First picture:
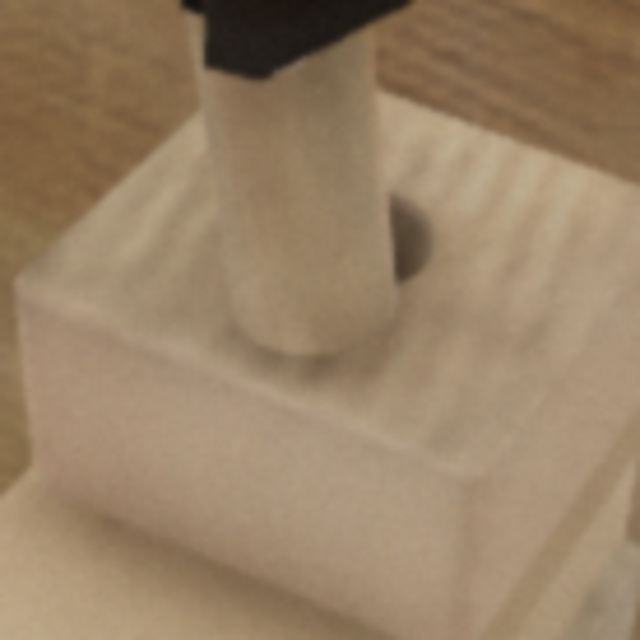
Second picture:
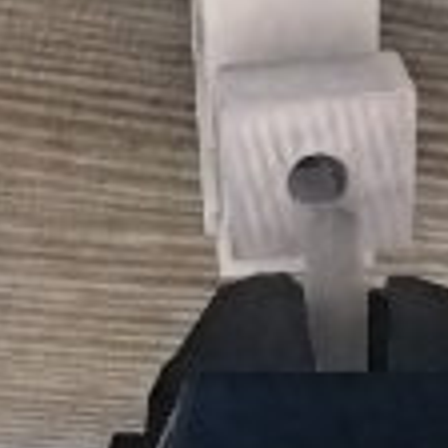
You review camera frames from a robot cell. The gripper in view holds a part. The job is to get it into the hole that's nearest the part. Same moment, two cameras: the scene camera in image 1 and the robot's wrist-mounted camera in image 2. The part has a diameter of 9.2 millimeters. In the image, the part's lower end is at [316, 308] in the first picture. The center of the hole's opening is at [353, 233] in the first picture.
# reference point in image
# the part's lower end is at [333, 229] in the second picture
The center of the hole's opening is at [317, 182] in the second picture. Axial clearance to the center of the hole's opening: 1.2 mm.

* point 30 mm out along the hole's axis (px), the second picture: [346, 291]
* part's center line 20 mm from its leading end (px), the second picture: [335, 303]
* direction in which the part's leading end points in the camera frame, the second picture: [0.06, -0.36, 0.93]
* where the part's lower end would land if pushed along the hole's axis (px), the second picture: [332, 225]
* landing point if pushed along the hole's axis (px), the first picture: [316, 324]
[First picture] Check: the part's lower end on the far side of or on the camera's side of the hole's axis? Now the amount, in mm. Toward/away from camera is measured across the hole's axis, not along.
8.6 mm to the camera's side
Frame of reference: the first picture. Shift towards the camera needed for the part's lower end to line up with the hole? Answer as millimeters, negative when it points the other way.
-8.6
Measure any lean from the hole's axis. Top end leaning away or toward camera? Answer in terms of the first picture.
away
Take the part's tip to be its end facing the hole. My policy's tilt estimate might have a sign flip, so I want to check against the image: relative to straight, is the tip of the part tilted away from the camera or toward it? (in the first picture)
The tip is tilted toward the camera.
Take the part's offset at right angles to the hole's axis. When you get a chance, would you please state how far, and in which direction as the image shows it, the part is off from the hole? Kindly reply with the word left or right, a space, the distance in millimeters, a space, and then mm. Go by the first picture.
left 2.0 mm
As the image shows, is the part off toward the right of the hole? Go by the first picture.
No
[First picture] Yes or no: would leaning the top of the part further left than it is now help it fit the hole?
no
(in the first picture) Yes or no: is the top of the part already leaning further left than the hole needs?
yes
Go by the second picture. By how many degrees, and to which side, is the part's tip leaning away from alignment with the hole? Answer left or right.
7 degrees, right
